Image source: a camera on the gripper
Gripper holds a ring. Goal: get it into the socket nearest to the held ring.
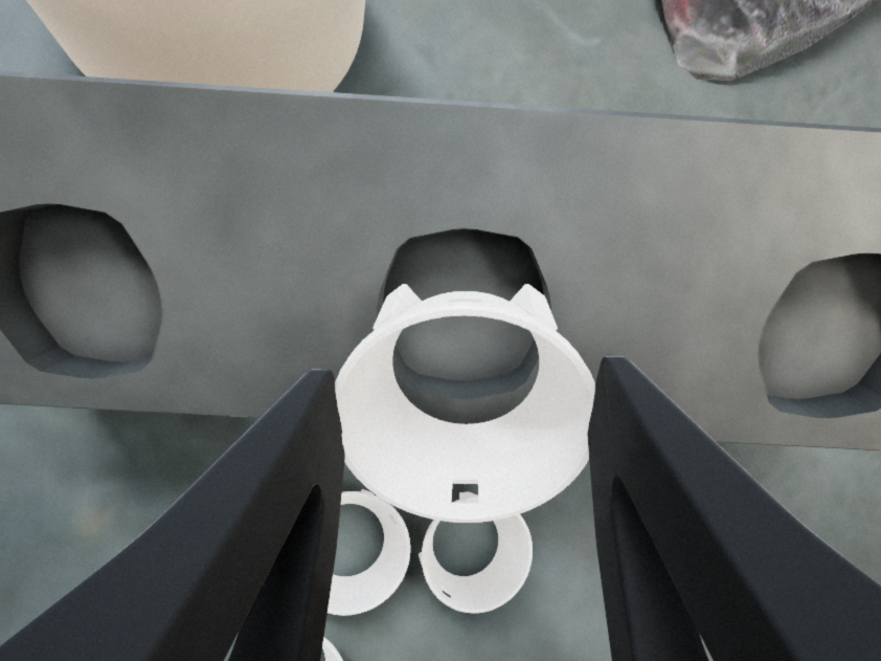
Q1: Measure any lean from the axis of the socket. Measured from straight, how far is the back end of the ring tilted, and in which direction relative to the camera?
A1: 11°, away from the camera
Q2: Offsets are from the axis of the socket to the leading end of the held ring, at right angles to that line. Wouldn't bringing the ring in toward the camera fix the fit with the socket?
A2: Yes
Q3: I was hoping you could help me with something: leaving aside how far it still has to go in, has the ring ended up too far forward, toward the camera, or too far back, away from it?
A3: back
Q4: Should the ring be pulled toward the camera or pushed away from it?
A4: pulled
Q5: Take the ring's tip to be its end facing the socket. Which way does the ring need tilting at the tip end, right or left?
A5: Left
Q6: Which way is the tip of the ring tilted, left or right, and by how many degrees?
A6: Right, 2 degrees
